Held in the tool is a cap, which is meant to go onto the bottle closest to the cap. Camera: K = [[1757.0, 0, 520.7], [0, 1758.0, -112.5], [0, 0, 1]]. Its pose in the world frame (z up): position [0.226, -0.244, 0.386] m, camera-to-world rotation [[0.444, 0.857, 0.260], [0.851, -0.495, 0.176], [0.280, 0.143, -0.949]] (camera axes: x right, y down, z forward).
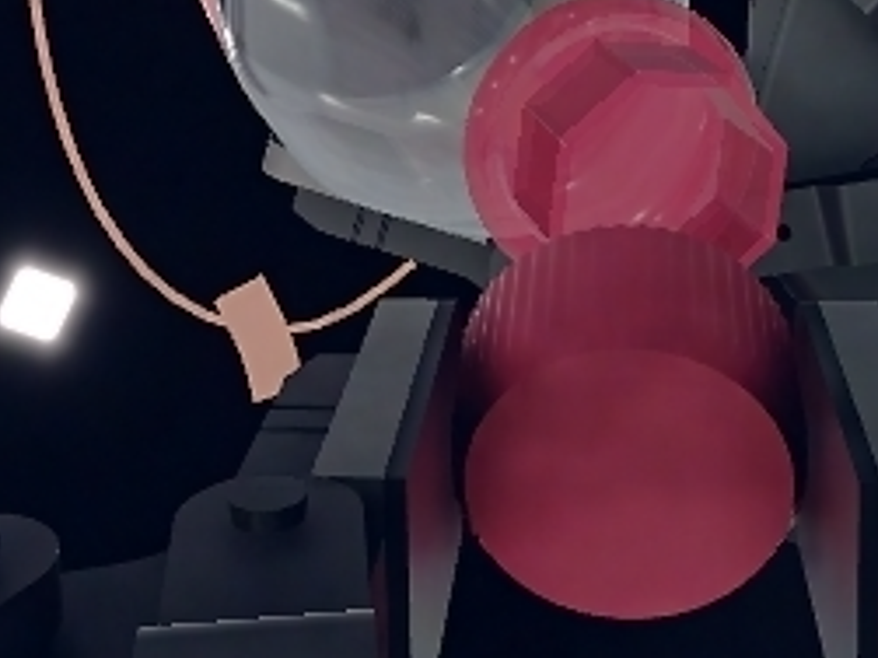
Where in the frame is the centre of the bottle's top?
(671, 191)
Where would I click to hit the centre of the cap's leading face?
(627, 369)
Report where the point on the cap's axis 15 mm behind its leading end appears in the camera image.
(628, 480)
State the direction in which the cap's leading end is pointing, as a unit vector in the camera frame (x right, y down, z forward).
[0.05, -0.35, 0.94]
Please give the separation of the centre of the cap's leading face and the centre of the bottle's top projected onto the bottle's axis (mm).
9 mm
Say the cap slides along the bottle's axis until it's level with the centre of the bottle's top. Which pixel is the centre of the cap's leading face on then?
(597, 333)
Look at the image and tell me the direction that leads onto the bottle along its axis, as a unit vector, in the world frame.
[0.00, 0.00, -1.00]
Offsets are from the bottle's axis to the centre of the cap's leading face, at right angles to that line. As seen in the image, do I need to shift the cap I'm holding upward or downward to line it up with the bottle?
upward
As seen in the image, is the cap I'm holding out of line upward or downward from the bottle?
downward
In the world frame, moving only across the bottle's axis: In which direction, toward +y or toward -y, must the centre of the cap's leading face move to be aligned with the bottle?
+y
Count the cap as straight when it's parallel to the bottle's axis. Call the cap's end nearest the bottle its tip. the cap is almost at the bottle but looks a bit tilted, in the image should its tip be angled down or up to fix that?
its tip should be angled down.
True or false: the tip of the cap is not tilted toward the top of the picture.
False
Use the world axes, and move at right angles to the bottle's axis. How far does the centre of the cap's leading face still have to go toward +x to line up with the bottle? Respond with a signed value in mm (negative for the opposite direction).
-8
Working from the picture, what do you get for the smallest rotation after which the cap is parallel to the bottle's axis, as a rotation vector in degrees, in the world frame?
[-23, -2, 0]
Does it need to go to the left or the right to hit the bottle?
right
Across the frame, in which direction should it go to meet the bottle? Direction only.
right
